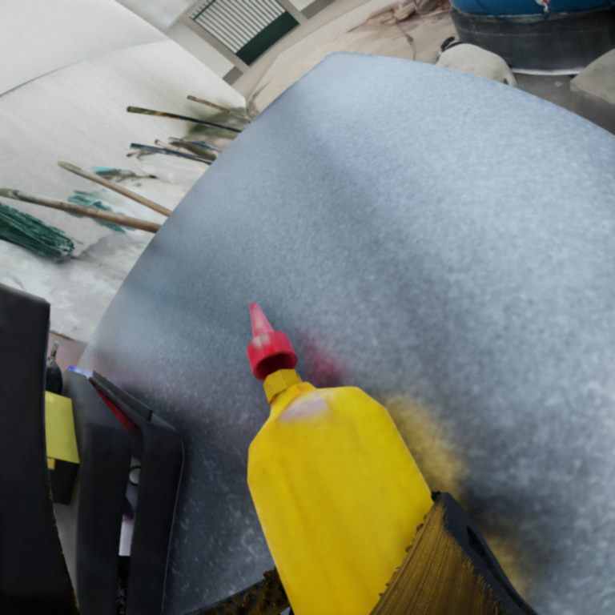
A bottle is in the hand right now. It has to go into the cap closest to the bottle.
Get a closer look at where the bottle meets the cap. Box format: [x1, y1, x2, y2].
[160, 330, 360, 530]
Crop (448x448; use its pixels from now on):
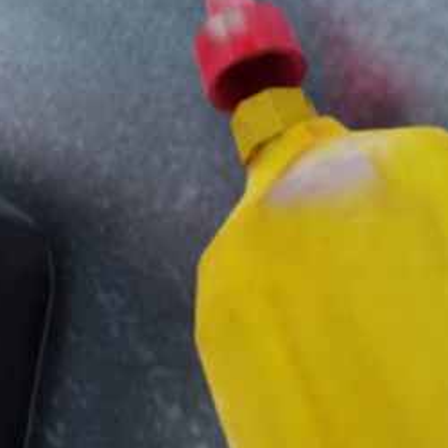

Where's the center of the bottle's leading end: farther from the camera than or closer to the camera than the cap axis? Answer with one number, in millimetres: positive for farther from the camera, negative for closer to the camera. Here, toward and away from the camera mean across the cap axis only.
2.0

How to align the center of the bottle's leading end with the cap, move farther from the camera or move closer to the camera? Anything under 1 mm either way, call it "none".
Closer

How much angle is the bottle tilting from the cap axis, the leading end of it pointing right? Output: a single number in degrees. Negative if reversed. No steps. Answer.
0.8

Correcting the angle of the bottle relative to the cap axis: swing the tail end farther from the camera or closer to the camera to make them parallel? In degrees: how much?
Farther, 1.5 degrees

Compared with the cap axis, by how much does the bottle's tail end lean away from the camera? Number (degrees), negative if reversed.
-1.5

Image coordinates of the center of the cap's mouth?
(257, 81)

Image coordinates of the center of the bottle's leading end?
(271, 112)

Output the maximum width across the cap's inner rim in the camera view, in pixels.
91 px

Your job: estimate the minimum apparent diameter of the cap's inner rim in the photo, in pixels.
50 px

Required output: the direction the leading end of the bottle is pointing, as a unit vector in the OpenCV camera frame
[-0.33, -0.66, 0.68]

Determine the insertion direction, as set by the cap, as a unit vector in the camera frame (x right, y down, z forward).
[-0.34, -0.67, 0.66]

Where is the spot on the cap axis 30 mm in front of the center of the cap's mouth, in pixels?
(312, 226)

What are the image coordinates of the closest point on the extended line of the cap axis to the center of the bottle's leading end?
(267, 107)

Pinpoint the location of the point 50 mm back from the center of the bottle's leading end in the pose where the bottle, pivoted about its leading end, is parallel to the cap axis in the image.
(375, 374)

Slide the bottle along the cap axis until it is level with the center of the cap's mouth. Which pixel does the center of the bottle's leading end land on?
(261, 86)

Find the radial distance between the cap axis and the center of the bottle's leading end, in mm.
2.0 mm
